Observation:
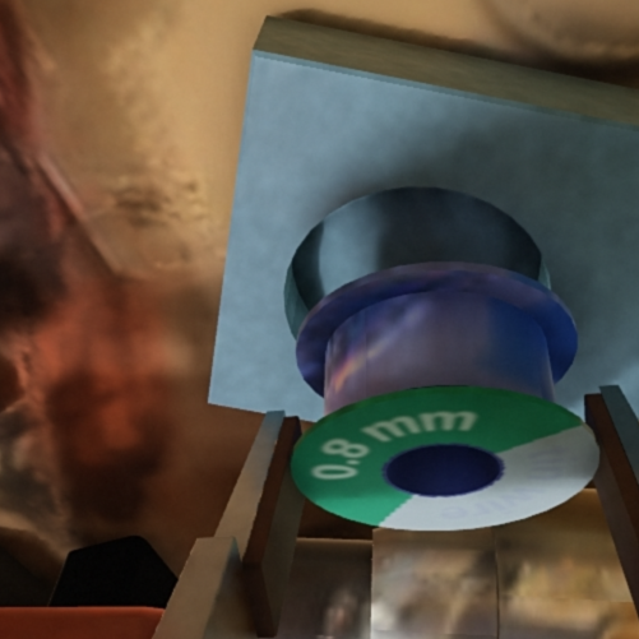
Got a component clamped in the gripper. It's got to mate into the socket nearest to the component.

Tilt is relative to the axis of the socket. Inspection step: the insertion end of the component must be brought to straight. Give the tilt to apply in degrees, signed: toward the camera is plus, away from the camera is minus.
-18.0°
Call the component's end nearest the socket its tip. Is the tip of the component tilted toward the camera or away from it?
toward
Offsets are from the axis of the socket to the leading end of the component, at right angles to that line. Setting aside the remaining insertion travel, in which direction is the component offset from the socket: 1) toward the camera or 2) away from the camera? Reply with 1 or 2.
1
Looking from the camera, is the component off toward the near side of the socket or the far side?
Near side
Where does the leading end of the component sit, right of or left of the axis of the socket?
right
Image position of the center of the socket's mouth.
(415, 304)
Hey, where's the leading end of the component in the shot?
(434, 349)
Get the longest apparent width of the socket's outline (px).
267 px
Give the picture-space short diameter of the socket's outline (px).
216 px
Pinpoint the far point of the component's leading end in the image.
(434, 417)
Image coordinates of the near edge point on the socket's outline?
(410, 186)
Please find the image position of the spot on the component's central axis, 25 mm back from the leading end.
(442, 461)
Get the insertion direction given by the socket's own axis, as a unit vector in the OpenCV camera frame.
[0.06, -0.58, 0.81]
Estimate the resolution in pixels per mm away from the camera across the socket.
3.7
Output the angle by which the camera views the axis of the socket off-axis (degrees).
35.5°
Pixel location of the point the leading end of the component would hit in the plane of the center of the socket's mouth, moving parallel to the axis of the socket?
(432, 300)
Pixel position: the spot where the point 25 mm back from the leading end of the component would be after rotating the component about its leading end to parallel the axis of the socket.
(438, 435)
